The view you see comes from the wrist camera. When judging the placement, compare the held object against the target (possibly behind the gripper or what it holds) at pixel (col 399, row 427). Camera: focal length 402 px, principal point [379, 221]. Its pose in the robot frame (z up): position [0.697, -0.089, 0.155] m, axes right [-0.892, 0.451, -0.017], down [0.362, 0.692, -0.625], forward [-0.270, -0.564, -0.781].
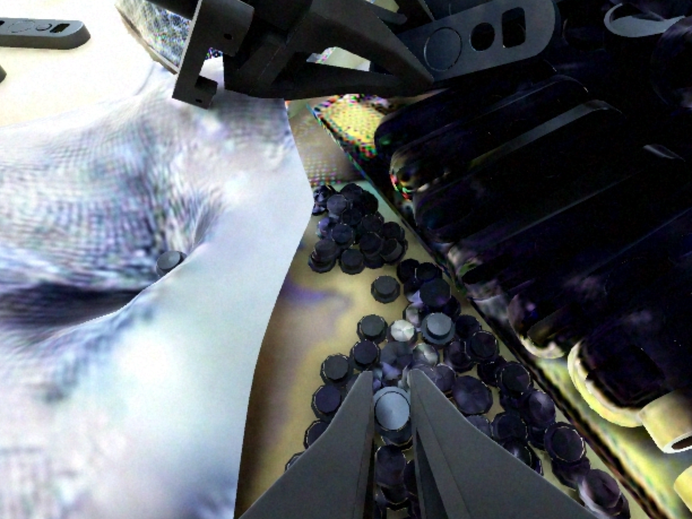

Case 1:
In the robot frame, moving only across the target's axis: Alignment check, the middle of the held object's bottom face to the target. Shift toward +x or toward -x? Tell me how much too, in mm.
-x, 3.2 mm
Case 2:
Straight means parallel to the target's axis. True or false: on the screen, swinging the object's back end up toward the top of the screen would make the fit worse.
False
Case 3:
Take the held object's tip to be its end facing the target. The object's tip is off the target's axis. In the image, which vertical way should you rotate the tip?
Down
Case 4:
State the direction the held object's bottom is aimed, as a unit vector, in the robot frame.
[-0.06, -0.17, -0.98]
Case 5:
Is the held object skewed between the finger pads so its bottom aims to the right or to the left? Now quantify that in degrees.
Left, 1 deg
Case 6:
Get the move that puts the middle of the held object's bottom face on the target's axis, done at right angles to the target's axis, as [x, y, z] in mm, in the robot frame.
[-3.2, -0.3, 0.0]
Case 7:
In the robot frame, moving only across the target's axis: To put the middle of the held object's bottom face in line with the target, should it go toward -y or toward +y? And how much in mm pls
-y, 0.3 mm
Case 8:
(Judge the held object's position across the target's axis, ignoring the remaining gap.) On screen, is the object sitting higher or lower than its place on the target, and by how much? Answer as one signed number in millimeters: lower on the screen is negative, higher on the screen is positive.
-1.7 mm
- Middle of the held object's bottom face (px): [391, 411]
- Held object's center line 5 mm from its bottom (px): [392, 410]
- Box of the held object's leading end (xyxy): [368, 387, 414, 438]
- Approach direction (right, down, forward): [0.02, 0.62, 0.78]
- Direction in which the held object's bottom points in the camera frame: [-0.01, 0.48, 0.88]
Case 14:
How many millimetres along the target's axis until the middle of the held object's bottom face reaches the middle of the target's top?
Can't tell exactly from nearly end-on: about 23 to 39 mm. A side view would settle it.
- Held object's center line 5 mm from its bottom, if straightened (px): [391, 407]
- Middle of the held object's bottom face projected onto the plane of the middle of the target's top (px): [391, 433]
